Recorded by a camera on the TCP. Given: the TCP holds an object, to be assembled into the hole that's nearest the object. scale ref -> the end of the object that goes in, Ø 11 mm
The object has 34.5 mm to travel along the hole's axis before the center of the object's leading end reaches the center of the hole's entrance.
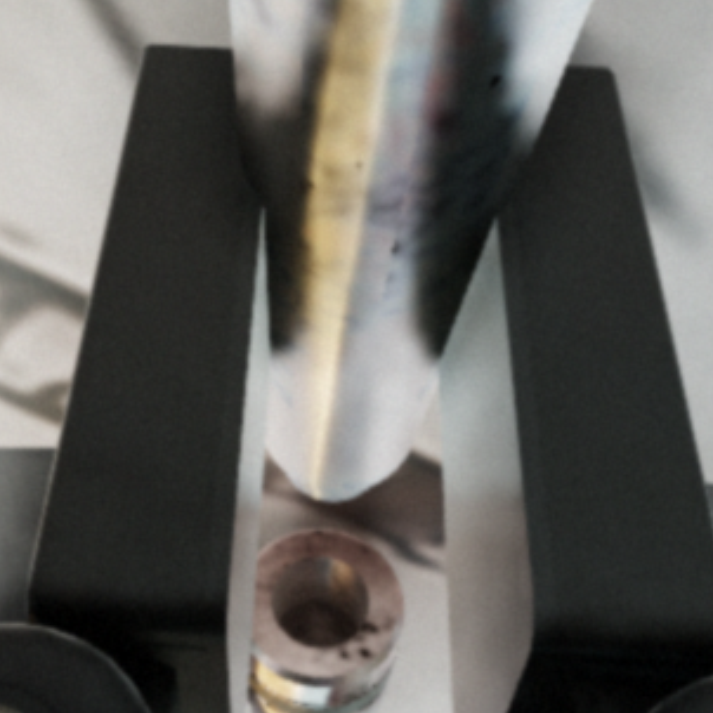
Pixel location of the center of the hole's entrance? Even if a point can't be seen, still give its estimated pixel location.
x=320, y=601
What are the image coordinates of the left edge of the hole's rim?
x=271, y=596
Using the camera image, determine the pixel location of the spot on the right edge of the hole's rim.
x=369, y=606
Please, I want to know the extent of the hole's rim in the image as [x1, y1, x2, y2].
[271, 556, 368, 648]
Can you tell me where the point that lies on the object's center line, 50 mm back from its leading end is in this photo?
x=362, y=259
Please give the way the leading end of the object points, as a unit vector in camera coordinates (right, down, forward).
[-0.01, 0.36, 0.93]
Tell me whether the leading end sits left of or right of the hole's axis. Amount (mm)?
Left, 0.2 mm
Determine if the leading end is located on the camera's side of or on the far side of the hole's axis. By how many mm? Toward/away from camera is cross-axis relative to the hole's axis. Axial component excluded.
Far side, 1.5 mm
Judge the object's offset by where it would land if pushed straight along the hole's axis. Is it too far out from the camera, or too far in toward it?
Too far out from the camera, 1.5 mm.
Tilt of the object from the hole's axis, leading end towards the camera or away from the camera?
Away
